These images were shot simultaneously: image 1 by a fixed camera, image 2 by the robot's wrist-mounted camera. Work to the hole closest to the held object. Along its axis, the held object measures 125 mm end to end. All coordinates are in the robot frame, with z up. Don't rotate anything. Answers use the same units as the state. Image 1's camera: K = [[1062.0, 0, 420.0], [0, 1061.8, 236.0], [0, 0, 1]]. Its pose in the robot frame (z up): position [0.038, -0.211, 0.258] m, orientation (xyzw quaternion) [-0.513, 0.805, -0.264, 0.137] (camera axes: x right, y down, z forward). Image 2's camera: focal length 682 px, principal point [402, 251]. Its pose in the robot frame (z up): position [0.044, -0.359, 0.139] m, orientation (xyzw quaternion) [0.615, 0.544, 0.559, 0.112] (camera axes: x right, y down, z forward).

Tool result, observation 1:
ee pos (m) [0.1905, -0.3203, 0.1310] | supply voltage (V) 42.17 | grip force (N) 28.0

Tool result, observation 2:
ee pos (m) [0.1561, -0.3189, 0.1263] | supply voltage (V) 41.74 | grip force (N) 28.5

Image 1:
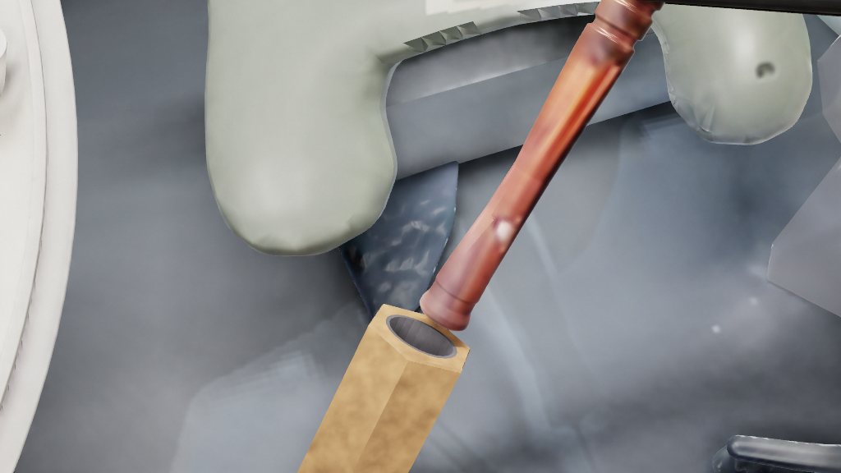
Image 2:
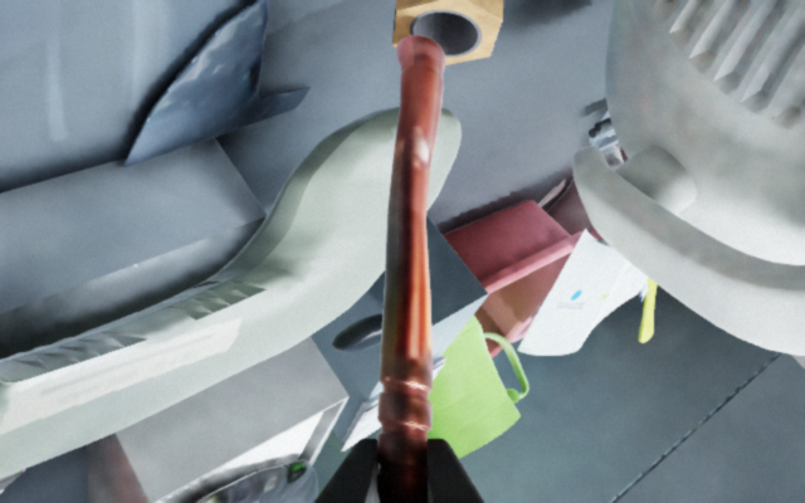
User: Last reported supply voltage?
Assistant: 41.74 V

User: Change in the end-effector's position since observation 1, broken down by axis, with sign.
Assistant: [-0.0344, 0.0014, -0.0047]

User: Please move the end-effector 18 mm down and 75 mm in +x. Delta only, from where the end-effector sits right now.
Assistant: [0.0750, 0.0000, -0.0180]

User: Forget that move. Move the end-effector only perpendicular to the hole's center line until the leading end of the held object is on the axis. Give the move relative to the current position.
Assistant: [-0.0012, 0.0035, 0.0030]
